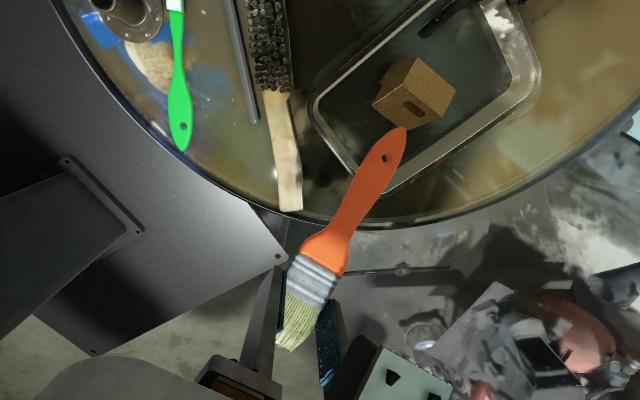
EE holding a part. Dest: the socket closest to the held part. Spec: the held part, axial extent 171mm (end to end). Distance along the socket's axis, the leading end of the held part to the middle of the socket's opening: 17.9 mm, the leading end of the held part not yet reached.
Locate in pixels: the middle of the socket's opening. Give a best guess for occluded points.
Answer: (413, 109)
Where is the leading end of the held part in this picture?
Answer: (402, 128)
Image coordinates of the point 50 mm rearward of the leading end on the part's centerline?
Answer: (366, 187)
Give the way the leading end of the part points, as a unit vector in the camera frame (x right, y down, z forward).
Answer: [0.53, -0.84, 0.10]
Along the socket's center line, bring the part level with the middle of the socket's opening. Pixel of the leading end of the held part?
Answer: (414, 107)
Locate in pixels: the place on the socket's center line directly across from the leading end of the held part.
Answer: (402, 129)
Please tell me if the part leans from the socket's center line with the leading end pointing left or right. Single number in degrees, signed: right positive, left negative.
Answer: +2
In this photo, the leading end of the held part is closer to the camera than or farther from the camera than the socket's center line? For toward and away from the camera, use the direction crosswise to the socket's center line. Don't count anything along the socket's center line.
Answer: closer
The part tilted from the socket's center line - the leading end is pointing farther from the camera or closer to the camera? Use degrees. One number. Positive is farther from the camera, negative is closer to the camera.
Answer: -2
